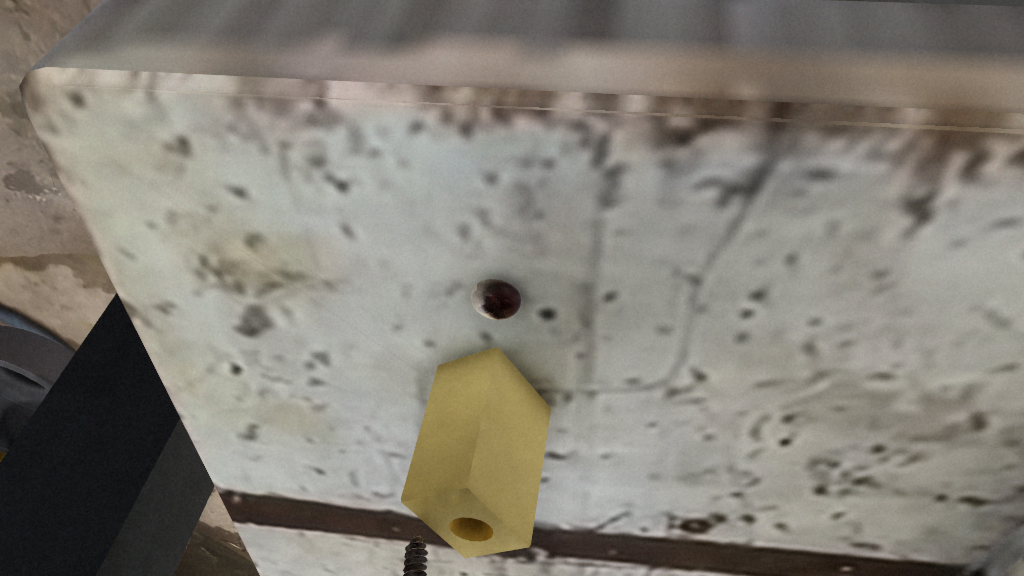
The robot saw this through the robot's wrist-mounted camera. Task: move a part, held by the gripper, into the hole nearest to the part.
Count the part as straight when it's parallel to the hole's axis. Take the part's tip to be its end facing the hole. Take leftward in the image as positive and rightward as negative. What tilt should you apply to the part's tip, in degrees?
-9°
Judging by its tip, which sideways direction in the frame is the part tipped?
Left
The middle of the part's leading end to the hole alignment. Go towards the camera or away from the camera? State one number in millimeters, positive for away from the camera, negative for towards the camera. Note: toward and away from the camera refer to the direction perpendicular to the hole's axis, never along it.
-5.9
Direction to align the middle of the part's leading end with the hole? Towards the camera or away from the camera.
towards
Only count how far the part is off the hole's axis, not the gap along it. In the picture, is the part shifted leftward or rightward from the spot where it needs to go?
It's shifted leftward.
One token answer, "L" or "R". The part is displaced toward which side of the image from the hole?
L
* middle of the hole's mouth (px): [471, 529]
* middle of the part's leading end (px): [416, 535]
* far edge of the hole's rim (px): [468, 540]
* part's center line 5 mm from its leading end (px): [415, 560]
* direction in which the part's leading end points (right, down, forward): [-0.01, -0.71, 0.71]
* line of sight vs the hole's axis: 61°
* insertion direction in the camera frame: [0.15, -0.70, 0.70]
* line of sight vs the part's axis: 61°
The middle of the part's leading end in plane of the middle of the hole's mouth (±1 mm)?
yes
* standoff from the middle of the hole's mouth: 0.4 mm
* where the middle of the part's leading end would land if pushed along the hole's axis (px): [417, 533]
